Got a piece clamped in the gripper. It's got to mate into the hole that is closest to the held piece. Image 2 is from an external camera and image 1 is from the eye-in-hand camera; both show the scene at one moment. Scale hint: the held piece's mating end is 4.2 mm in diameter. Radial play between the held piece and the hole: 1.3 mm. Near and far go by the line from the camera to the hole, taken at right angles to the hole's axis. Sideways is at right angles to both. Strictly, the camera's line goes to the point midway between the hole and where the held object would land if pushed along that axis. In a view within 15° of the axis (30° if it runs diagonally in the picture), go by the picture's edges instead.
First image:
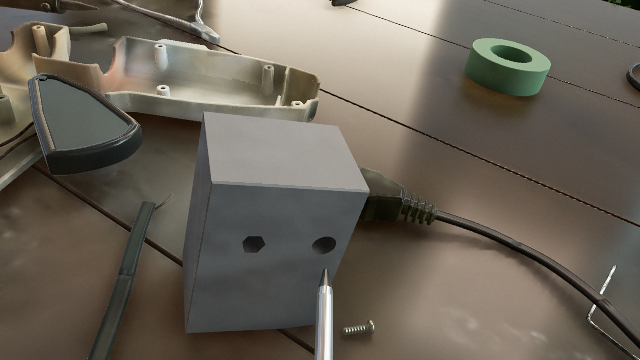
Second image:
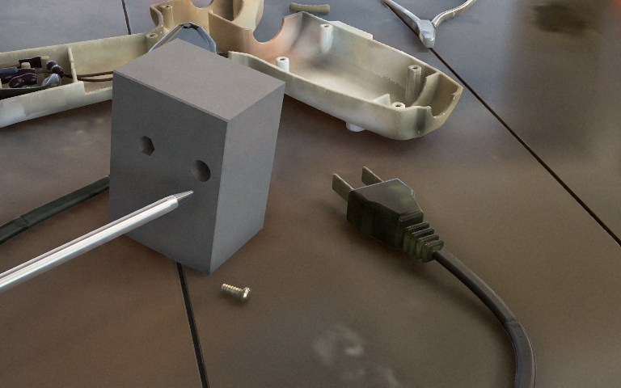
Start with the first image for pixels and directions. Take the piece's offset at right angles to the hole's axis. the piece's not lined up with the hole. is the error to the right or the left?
to the left

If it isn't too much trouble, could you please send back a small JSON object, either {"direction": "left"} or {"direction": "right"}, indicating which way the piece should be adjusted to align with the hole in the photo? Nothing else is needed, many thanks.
{"direction": "right"}

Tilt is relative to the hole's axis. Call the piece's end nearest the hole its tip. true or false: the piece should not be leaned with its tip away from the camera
true

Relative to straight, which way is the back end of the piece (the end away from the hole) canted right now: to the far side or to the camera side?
Camera side

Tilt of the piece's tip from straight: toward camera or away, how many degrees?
Away, 4°

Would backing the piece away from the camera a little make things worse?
Yes

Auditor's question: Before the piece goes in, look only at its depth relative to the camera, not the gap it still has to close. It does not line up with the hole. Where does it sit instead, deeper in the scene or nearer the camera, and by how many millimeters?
Deeper in the scene, 5 mm

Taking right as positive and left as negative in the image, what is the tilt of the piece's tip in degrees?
15°

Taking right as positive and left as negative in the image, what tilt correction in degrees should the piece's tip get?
-15°

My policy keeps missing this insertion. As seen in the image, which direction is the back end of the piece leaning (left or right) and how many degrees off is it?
Left, 15 degrees
